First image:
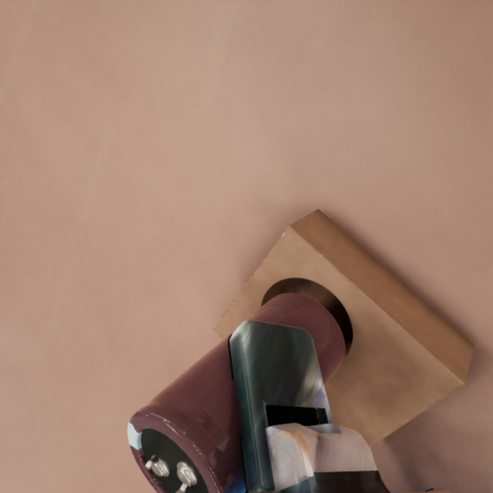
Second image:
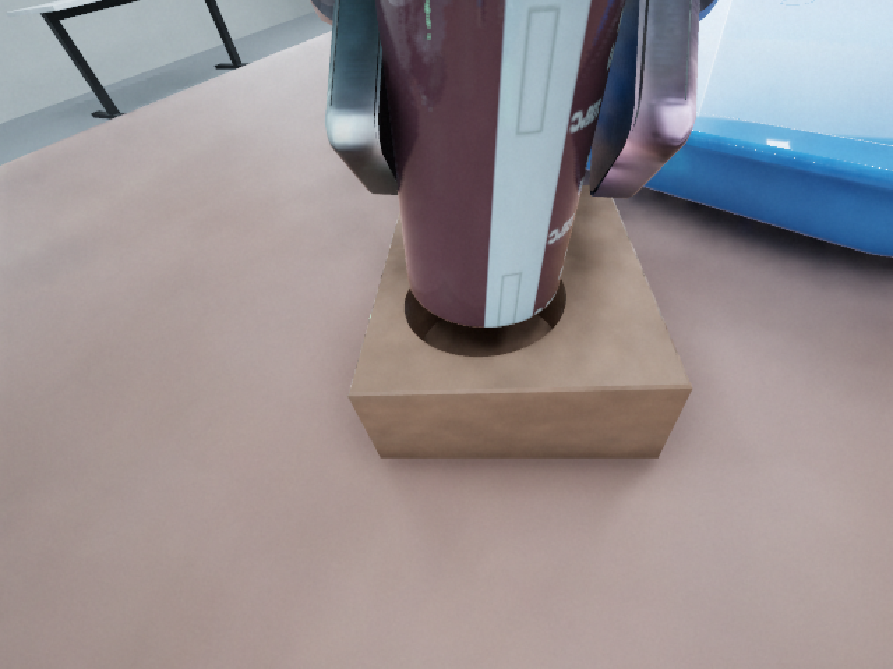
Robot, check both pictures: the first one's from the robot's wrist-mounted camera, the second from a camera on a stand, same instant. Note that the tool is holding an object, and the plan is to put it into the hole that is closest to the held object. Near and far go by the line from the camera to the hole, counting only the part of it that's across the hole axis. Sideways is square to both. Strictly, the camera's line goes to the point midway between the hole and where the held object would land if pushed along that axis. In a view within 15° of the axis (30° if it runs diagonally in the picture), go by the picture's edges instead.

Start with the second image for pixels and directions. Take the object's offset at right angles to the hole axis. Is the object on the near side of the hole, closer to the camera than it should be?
No

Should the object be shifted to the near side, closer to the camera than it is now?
Yes

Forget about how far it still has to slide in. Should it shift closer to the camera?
Yes

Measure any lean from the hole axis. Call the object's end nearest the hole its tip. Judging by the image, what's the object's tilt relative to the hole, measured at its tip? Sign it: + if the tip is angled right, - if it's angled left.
-6°

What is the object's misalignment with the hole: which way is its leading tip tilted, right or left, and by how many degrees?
Left, 6 degrees
